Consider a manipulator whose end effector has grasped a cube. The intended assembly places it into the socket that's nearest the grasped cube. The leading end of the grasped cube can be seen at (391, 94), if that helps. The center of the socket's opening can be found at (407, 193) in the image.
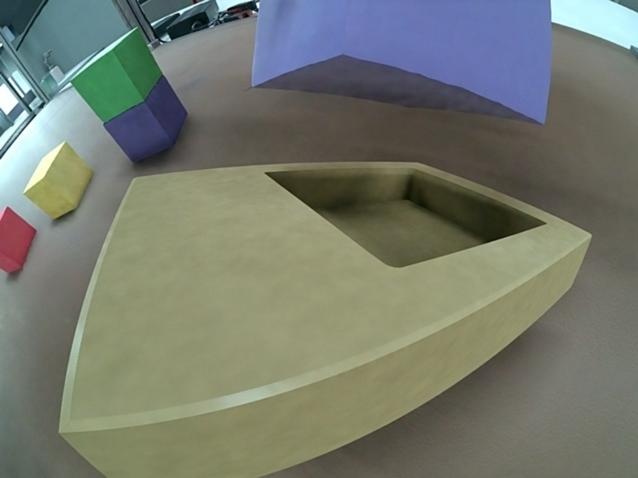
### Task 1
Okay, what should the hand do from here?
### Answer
Swing the cube's tail end 2° to the near side, pivoting on its leading end. Turn it 3° counterclockwise, as seen from its tail end. Move the cube 7.8 mm right and 3.5 mm to the far side. Then push it straight in.
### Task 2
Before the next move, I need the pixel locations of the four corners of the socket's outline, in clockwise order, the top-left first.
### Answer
(262, 172), (412, 167), (548, 223), (391, 270)
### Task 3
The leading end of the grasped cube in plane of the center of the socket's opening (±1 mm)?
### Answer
No
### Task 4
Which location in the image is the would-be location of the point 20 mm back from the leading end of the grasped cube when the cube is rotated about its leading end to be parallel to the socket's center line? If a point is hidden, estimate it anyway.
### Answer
(397, 22)
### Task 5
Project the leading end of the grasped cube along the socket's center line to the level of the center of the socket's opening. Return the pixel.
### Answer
(379, 192)
